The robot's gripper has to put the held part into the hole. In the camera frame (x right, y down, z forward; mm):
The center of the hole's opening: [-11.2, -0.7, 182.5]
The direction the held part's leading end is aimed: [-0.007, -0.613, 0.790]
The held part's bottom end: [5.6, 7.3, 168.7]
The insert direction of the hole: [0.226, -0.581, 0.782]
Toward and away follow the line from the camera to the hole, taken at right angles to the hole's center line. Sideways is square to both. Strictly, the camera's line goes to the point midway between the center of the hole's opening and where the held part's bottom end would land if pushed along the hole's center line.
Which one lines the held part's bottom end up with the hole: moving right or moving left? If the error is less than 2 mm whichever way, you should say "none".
Left
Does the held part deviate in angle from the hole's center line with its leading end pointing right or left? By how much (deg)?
13° left
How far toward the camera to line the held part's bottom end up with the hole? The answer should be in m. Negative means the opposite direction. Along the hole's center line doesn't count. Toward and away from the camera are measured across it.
-0.008
